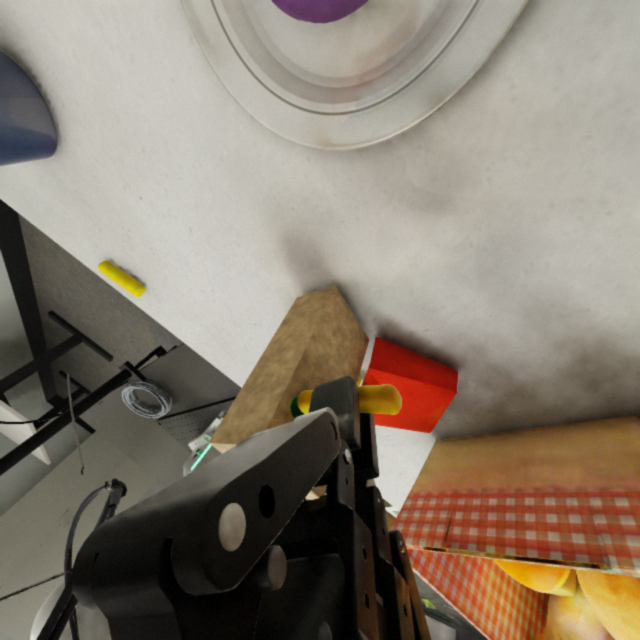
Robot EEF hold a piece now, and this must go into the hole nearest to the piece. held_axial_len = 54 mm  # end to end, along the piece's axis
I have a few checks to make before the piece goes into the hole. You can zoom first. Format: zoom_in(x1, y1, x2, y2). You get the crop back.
zoom_in(270, 310, 420, 460)
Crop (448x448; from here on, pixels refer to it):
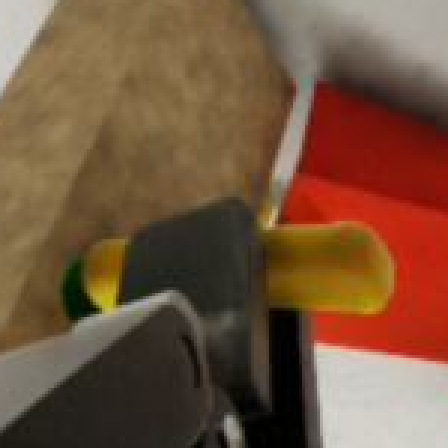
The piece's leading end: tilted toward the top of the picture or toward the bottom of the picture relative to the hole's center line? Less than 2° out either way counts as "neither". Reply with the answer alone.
neither
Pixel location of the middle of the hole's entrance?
[90, 298]
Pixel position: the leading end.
[98, 279]
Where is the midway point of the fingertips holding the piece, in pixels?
[213, 268]
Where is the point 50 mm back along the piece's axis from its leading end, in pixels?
[355, 269]
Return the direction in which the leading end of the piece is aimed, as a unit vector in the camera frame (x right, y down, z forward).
[-0.79, 0.19, 0.58]
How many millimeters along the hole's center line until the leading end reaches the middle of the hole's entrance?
1 mm
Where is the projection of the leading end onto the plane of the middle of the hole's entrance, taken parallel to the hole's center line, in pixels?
[95, 279]
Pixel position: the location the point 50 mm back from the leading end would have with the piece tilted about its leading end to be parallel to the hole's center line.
[356, 266]
